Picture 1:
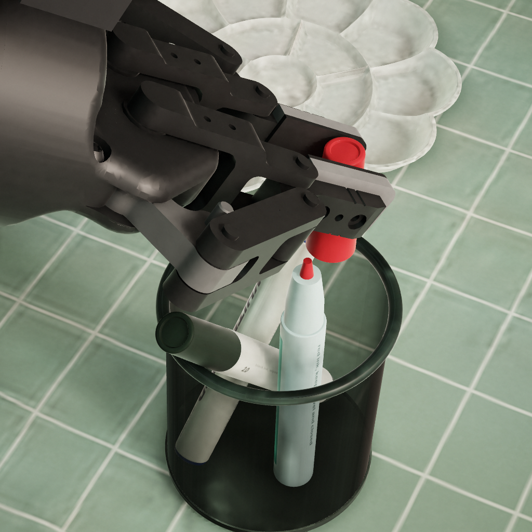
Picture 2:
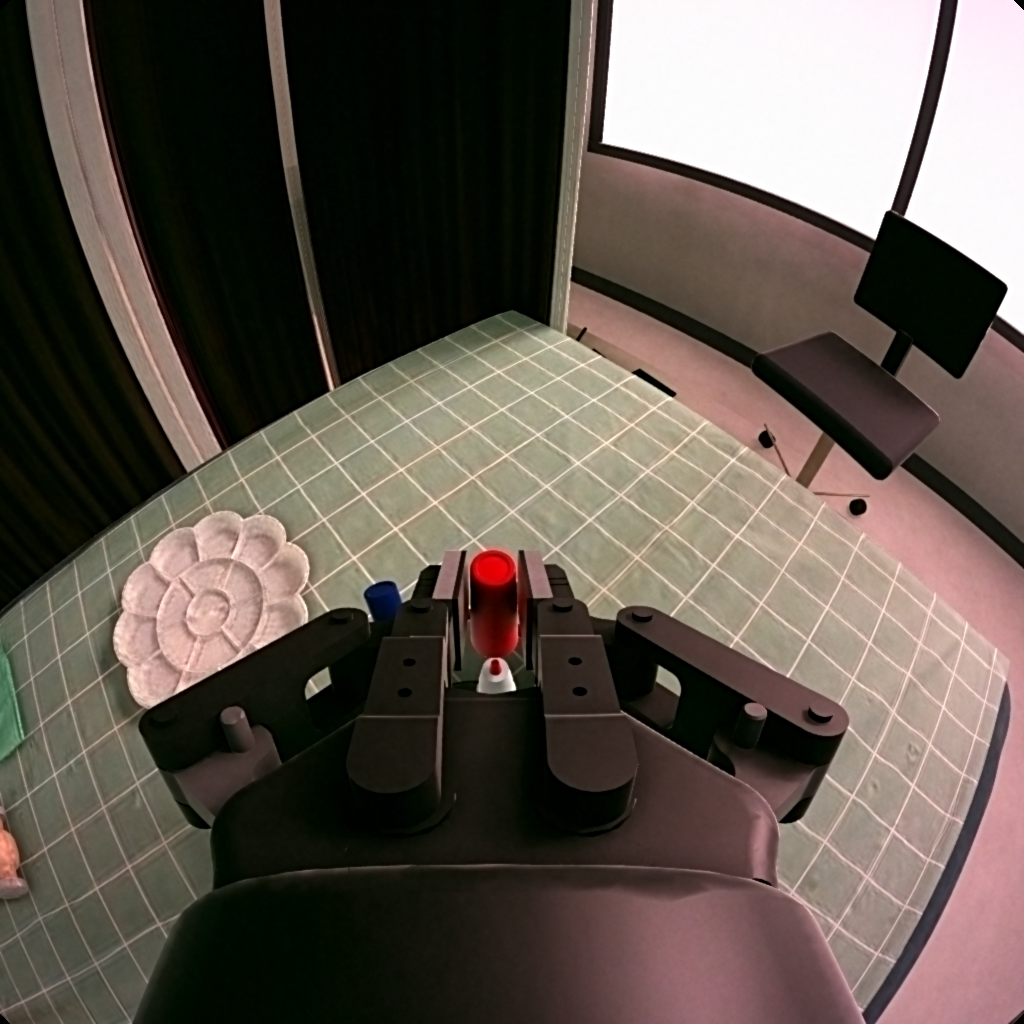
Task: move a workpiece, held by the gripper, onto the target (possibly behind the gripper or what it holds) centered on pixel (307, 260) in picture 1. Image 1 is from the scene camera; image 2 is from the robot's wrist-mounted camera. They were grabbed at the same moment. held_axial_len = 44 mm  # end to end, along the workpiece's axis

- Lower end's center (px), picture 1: (330, 244)
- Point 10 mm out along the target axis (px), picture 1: (309, 241)
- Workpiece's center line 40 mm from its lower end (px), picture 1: (343, 159)
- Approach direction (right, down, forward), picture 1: [-0.03, 0.66, 0.75]
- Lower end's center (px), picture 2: (494, 637)
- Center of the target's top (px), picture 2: (495, 662)
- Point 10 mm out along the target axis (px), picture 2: (494, 652)
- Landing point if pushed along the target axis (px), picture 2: (494, 642)
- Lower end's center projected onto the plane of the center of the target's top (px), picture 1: (329, 254)

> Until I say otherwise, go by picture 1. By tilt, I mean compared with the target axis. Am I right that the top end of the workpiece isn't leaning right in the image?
No

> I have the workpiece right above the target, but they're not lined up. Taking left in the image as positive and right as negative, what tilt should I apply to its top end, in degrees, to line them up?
3°

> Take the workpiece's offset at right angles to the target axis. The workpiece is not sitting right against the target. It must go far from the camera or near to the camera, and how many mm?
Near to the camera, by 3.7 mm.

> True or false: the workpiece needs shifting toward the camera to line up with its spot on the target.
True

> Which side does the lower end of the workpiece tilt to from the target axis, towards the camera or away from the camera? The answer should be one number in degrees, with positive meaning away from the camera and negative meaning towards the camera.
-1

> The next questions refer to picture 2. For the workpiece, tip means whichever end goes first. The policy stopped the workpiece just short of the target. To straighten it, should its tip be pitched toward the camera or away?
Its tip should be pitched away from the camera.

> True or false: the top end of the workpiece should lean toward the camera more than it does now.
True
